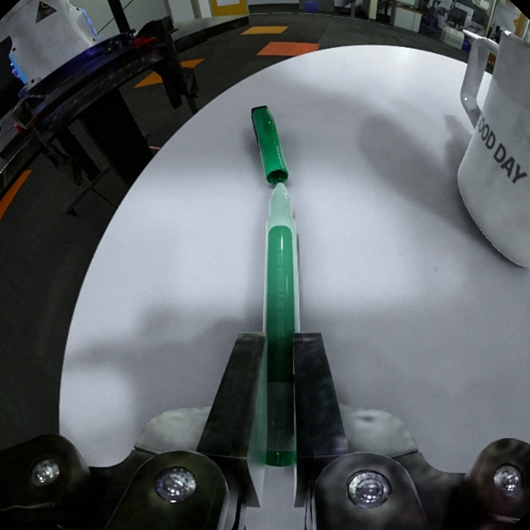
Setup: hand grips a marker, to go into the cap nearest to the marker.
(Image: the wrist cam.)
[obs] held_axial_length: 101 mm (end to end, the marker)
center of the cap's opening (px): (277, 177)
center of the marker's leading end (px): (279, 177)
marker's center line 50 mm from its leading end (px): (281, 288)
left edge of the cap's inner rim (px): (267, 179)
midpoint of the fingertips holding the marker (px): (280, 362)
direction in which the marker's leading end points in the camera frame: [0.02, -0.87, 0.49]
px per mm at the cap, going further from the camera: 1.5
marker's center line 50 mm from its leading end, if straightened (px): (308, 291)
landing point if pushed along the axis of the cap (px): (278, 172)
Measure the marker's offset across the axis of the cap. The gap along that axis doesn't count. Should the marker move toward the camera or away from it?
away
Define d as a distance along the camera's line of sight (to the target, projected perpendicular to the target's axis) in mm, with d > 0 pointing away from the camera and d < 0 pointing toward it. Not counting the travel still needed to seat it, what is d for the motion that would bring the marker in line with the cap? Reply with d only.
2.8
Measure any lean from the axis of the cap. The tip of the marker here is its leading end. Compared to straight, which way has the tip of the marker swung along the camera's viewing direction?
Away from the camera
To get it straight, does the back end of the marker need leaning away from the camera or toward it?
Away from the camera
